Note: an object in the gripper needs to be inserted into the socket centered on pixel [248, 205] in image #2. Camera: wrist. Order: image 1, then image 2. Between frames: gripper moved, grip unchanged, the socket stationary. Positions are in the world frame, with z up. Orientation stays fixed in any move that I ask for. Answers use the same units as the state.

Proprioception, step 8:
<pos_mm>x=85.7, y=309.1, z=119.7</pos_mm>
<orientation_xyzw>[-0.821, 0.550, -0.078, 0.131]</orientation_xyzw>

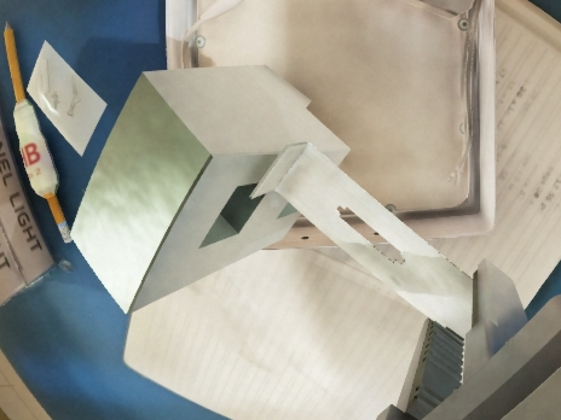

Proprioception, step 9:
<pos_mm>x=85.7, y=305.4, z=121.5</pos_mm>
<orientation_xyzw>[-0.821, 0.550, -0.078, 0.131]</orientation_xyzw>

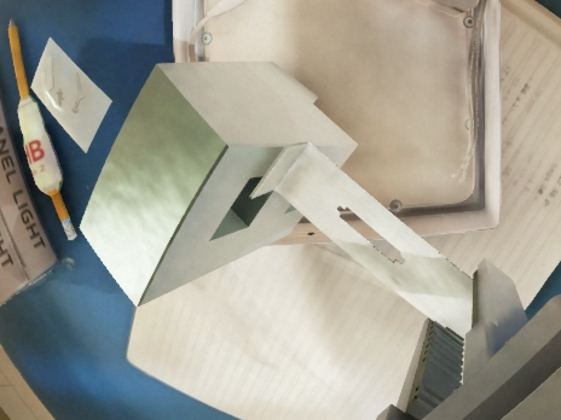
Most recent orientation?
[-0.821, 0.550, -0.078, 0.131]
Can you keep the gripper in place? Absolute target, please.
x=85.7, y=305.4, z=121.5
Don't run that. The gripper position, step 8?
x=85.7, y=309.1, z=119.7
